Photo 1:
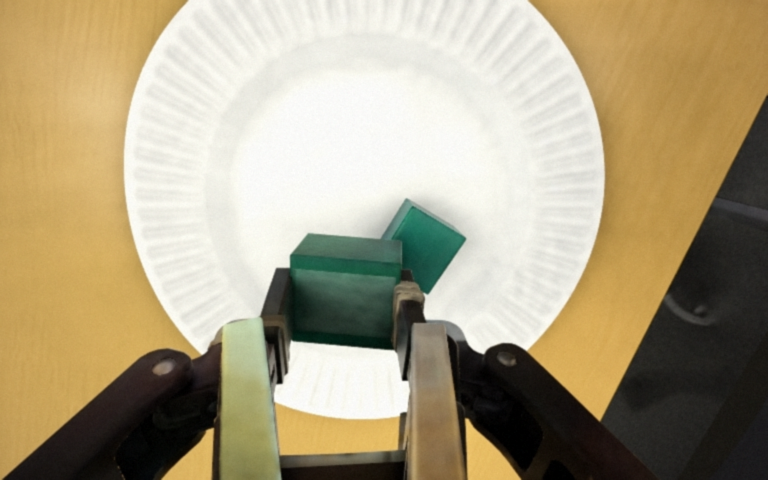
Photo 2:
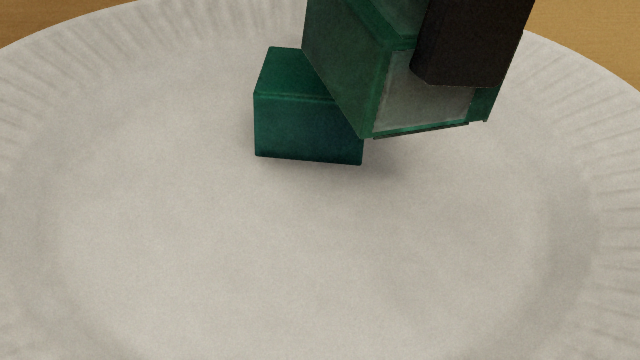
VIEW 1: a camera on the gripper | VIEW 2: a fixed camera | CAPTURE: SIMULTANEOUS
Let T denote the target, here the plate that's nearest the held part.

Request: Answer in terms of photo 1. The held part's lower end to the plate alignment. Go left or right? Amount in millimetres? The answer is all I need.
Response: right, 5 mm
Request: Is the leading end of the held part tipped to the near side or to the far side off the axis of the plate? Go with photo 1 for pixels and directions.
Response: near side
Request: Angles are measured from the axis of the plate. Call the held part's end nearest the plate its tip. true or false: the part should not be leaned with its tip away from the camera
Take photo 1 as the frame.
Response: false
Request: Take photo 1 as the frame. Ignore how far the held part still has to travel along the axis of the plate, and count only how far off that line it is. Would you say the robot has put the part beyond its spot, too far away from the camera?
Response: Yes
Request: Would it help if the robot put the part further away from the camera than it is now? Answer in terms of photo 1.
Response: No
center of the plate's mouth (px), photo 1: (364, 214)
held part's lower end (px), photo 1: (353, 275)
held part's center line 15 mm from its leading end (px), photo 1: (348, 290)
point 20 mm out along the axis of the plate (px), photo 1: (365, 224)
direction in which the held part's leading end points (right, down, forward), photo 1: [0.05, -0.32, 0.94]
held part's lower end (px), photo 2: (390, 86)
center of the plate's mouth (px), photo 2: (303, 164)
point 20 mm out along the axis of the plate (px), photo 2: (305, 104)
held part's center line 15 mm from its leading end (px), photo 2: (403, 37)
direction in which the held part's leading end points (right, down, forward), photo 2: [-0.14, 0.72, 0.68]
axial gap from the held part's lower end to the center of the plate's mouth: 24 mm
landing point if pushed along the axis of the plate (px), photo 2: (380, 157)
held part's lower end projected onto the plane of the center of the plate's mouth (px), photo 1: (354, 257)
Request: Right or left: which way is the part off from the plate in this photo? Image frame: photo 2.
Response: It's off to the right.
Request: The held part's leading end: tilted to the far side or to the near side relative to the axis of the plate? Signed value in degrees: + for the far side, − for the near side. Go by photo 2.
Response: 4
